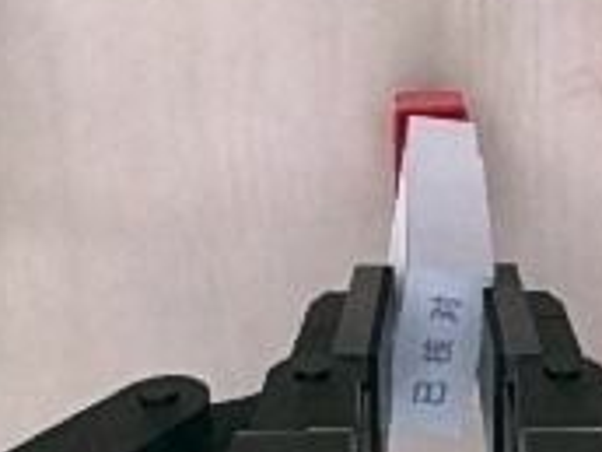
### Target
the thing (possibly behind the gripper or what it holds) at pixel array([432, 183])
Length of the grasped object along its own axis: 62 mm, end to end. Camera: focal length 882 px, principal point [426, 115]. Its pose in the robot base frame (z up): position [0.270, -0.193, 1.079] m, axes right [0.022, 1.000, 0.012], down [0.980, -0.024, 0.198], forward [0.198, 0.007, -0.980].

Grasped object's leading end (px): [431, 187]
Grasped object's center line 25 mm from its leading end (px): [432, 242]
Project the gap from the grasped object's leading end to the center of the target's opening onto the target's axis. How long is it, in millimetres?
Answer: Hard to tell at this size: about 0 to 14 mm. A closer look would settle it.
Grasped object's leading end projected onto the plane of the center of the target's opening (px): [431, 182]
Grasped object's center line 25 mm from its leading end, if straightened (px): [433, 220]
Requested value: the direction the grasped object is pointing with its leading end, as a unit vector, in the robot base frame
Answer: [-0.19, 0.01, -0.98]
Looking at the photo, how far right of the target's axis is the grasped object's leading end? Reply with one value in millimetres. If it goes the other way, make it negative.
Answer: 0
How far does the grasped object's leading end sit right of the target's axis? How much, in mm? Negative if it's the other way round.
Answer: 0
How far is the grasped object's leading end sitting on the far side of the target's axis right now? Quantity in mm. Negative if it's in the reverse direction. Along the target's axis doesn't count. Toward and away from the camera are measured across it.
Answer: 0
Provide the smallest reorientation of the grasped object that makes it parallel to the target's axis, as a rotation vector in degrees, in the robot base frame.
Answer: [0, -11, 0]
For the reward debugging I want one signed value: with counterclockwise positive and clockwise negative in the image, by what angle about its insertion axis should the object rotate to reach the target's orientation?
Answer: 9°
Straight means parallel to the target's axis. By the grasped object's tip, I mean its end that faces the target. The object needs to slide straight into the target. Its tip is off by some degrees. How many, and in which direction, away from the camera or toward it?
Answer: 11 degrees, toward the camera.
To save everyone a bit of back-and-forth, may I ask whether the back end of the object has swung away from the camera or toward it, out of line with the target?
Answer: Away
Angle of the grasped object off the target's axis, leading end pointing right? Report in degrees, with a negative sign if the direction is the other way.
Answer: 1
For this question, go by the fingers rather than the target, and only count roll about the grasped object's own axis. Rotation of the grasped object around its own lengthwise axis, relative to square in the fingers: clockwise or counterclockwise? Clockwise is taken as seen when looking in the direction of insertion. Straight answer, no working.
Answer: Clockwise
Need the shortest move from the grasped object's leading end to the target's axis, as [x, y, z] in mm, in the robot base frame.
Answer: [0.4, 0.3, 0.0]
